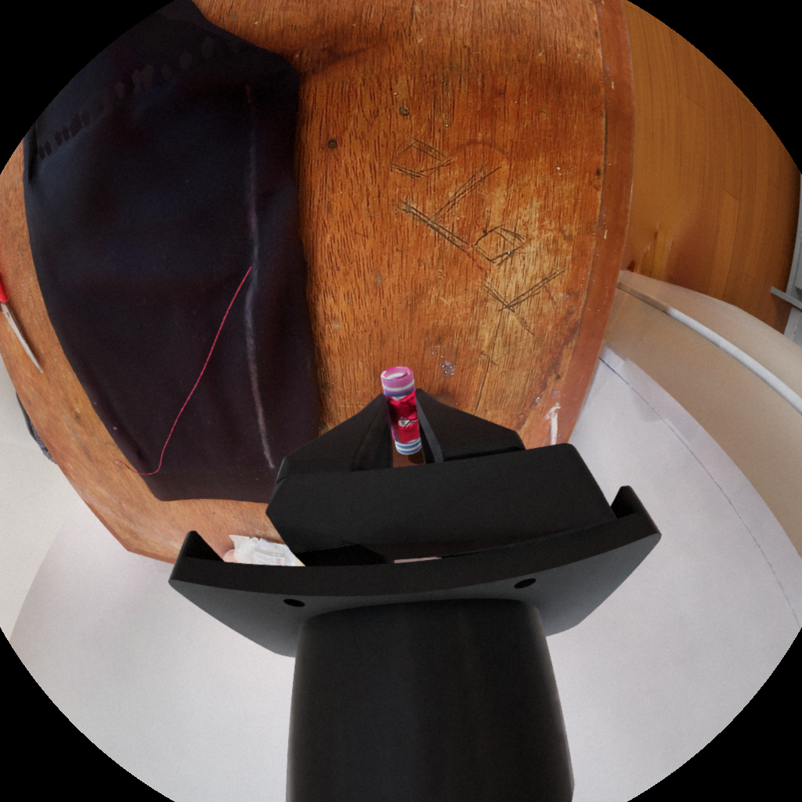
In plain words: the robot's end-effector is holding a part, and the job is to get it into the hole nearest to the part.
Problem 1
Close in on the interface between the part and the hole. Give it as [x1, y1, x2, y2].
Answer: [330, 340, 490, 500]
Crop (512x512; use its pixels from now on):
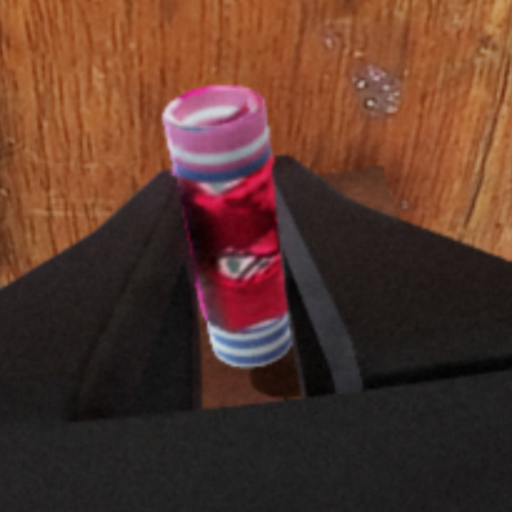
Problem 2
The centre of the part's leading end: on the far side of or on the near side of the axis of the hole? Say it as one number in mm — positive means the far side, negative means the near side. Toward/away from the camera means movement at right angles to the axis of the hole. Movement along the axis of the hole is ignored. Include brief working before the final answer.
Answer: Leading end at (252, 341), hole at (292, 371)
Gap along the axis ≈ 8.6 mm
Pushed straight in, it lands at (259, 379)
Its miss has a component of 2.5 px to the near side
Scale that way ≈ 4.12 px/mm
Offset = 2.5 / 4.12 = 0.6 mm
Answer: -0.6
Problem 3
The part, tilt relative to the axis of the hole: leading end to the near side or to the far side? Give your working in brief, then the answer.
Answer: If it were straight, the part would be seen about 48° from end-on
It's seen about 37° from end-on
Its rear end leans 48 - 37 = 11° to the near side, so its leading end points to the far side
Answer: Far side
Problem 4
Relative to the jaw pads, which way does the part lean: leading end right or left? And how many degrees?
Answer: Right, 1°
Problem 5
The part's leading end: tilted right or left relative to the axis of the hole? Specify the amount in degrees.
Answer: 0°
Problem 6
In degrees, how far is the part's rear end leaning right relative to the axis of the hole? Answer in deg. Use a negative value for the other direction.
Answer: 0
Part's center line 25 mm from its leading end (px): (235, 238)
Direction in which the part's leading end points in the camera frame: [0.12, 0.70, 0.70]
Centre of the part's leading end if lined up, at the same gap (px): (287, 333)
